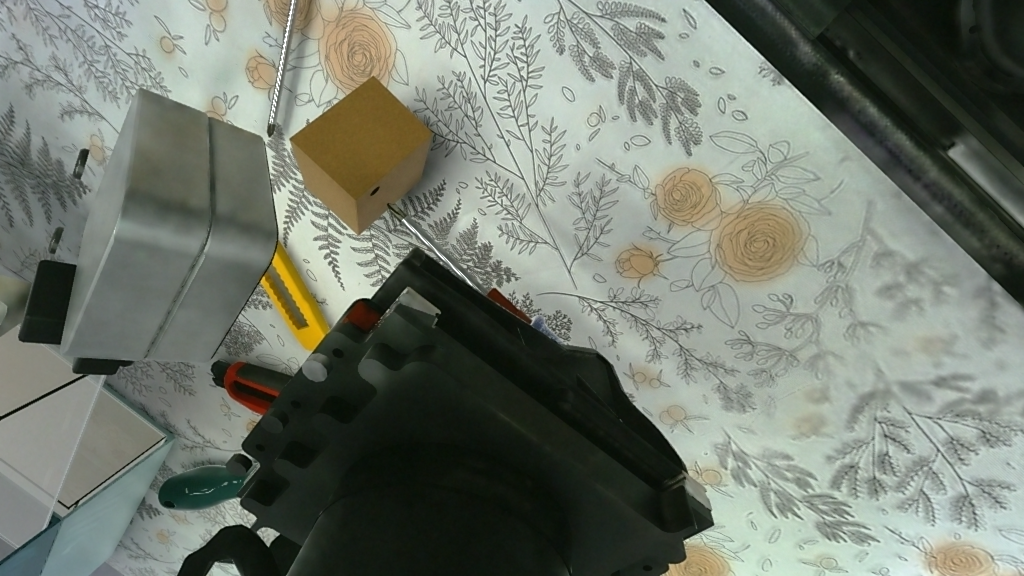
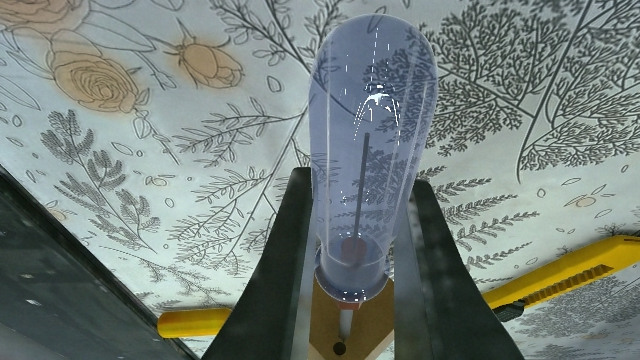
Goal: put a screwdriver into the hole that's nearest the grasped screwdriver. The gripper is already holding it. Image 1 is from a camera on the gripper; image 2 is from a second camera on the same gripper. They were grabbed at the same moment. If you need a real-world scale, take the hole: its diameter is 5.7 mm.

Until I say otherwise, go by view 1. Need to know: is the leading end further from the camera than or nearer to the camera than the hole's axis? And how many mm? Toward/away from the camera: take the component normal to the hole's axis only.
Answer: 2.5 mm further

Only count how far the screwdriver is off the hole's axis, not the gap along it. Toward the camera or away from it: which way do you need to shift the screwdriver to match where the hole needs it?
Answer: Toward

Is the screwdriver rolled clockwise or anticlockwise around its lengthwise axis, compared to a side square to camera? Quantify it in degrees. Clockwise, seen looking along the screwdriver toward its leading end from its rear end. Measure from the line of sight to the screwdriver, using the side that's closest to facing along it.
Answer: Hard to tell from this view: probably between 34° clockwise and 11° anticlockwise. A closer look or another angle would help.

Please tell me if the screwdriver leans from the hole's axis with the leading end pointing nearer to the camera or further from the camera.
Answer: Further
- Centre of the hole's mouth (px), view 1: (375, 191)
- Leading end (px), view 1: (387, 203)
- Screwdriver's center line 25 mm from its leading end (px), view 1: (430, 243)
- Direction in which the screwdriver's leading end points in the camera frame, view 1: [-0.73, -0.68, -0.06]
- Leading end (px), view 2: (343, 339)
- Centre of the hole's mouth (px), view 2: (339, 348)
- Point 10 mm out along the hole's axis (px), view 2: (340, 342)
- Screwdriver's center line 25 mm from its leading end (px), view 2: (345, 322)
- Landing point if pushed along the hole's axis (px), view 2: (342, 343)
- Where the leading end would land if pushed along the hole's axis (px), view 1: (375, 192)

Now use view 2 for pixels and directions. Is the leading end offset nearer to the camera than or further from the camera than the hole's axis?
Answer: Further

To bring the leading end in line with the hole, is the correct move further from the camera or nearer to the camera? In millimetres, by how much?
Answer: 2.3 mm nearer
